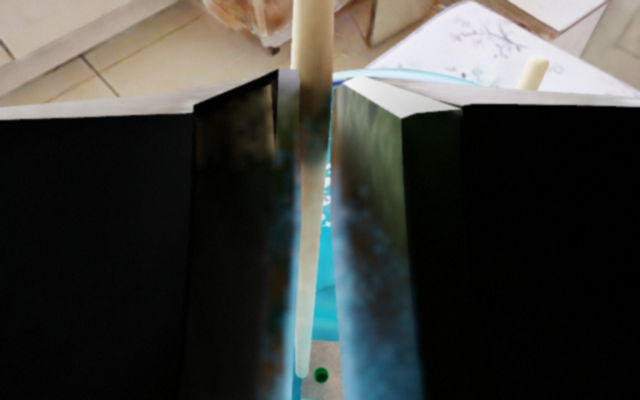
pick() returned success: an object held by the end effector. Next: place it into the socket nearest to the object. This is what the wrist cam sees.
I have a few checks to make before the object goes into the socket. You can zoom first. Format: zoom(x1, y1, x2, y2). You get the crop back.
zoom(250, 300, 350, 400)
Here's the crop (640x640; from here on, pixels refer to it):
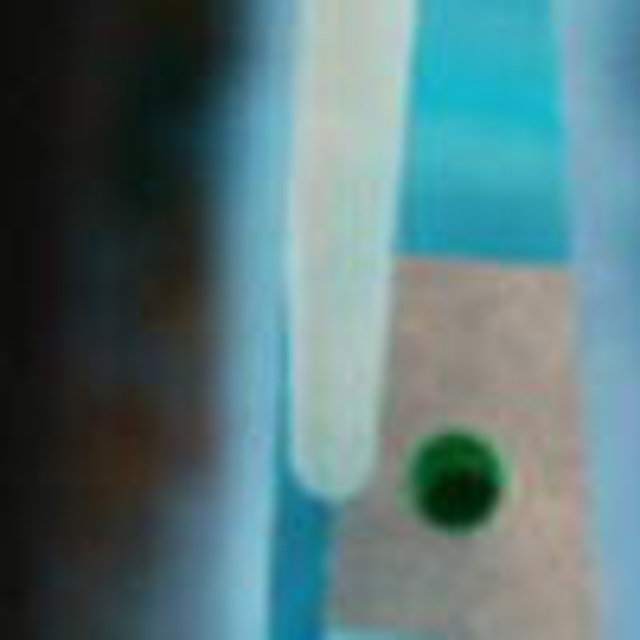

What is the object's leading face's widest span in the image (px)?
85 px

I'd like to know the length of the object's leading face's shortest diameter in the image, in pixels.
81 px

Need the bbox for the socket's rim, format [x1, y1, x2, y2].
[411, 434, 500, 528]

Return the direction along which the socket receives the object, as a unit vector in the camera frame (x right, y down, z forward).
[0.03, 0.51, 0.86]

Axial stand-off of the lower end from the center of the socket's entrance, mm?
Hard to tell from nearly end-on: roughly 23 to 49 mm. A look from the side would help.

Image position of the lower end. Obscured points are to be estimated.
(333, 461)

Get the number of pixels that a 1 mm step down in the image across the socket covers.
13.5

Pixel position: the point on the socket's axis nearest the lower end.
(442, 405)

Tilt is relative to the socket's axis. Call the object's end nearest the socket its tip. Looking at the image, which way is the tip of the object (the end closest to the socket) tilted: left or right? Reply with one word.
left

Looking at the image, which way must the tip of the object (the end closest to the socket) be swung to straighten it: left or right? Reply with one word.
right

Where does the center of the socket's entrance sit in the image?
(456, 481)

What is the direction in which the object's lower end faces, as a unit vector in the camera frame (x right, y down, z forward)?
[-0.04, 0.52, 0.85]

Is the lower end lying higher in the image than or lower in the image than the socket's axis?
lower

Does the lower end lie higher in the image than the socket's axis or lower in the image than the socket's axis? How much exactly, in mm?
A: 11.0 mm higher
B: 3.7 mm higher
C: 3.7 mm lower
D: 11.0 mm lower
C

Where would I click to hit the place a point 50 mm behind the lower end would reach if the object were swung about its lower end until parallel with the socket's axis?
(271, 289)

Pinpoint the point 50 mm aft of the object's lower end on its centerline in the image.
(339, 271)

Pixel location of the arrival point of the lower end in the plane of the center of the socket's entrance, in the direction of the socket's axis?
(358, 531)

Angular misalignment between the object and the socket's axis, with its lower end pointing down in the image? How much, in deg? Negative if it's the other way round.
1

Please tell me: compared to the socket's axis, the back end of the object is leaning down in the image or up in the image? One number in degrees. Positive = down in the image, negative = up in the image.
-1
